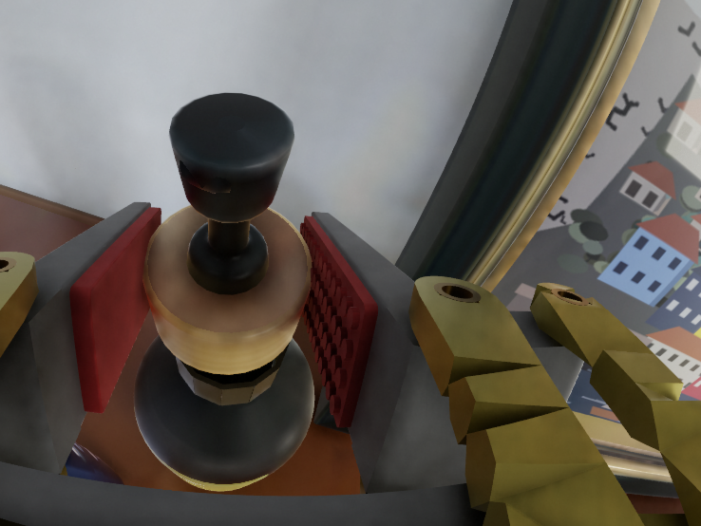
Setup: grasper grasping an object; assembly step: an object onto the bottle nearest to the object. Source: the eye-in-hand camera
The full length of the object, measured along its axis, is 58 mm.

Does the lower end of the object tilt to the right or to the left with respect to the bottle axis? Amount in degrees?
Right, 1.1 degrees
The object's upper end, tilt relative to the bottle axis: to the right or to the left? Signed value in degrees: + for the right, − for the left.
-1.1
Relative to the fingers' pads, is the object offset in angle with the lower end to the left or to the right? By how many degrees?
Right, 0.4 degrees
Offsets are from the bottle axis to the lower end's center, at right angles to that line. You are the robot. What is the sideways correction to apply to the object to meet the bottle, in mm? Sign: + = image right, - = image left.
+1.8 mm
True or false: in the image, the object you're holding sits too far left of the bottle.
True
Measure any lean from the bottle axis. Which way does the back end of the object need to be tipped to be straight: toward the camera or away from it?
The back end needs to be tipped toward the camera.
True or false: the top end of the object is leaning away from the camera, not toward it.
True
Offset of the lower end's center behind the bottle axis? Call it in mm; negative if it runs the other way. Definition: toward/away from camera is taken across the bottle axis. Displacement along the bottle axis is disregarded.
4.1
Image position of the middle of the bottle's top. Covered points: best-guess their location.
(230, 332)
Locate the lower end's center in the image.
(226, 307)
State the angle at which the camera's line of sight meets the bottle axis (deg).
22.9 degrees
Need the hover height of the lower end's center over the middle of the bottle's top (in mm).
6.4 mm
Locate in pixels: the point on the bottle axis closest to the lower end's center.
(232, 322)
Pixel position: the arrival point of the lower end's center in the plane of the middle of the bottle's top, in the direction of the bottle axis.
(225, 318)
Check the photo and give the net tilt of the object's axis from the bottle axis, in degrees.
2.0 degrees
